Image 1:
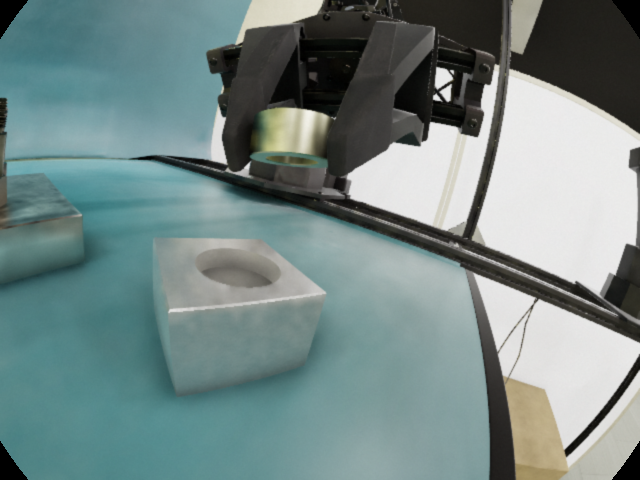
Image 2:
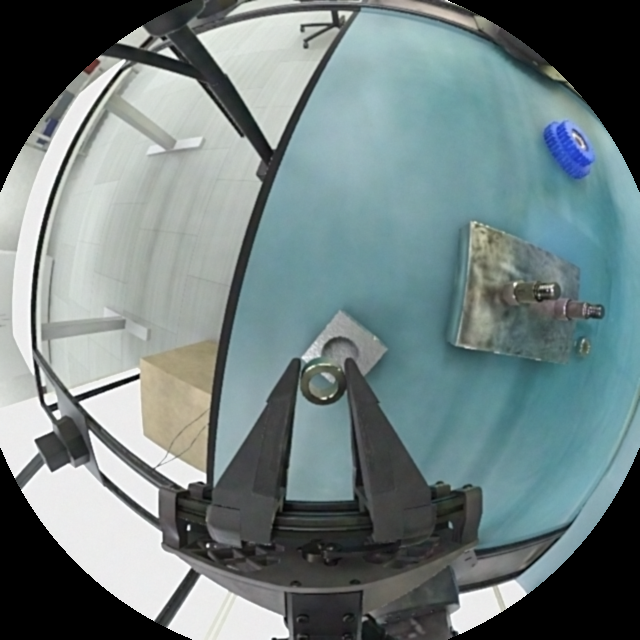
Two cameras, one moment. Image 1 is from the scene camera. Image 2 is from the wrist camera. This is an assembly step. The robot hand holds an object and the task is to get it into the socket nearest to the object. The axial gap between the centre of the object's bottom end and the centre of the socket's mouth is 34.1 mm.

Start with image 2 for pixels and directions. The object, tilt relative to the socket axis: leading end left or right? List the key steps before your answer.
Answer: Leading end at (322, 376)
10 mm back along its center line: (323, 384)
If it were straight, that would be at (320, 382)
The difference has a component of 3.1 px right
At about 1.85 px/mm, that's 3.1 / 1.85 = 1.7 mm
Its rear end leans asin(1.7 / 10) = 10° that way, so its leading end points left
=> left
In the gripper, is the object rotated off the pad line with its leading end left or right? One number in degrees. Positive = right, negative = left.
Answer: -1
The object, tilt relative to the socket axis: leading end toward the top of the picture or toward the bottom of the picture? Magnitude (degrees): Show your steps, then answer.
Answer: Leading end at (322, 376)
10 mm back along its center line: (323, 384)
If it were straight, that would be at (320, 382)
The difference has a component of 1.7 px toward the bottom of the picture
At about 1.74 px/mm, that's 1.7 / 1.74 = 1.0 mm
Its rear end leans asin(1.0 / 10) = 6° that way, so its leading end points toward the top of the picture
=> up, 6°
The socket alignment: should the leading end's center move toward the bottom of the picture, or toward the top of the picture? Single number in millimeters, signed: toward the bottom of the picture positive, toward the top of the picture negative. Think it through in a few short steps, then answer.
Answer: Leading end at (322, 376), socket at (339, 355)
Gap along the axis ≈ 34.1 mm
Pushed straight in, it lands at (328, 362)
Its miss has a component of 7.2 px toward the bottom of the picture
Scale that way ≈ 1.36 px/mm
Offset = 7.2 / 1.36 = 5.3 mm
=> -5.3
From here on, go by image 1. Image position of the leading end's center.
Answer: (292, 161)
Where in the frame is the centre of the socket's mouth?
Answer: (238, 265)
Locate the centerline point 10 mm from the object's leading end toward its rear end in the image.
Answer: (295, 128)
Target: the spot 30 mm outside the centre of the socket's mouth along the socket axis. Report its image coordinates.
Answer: (255, 167)
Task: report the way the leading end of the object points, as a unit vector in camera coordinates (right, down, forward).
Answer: [-0.10, 0.98, 0.14]
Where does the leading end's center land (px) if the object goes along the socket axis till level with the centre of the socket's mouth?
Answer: (268, 268)
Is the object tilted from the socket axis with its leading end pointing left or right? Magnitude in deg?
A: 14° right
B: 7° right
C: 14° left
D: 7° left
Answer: B
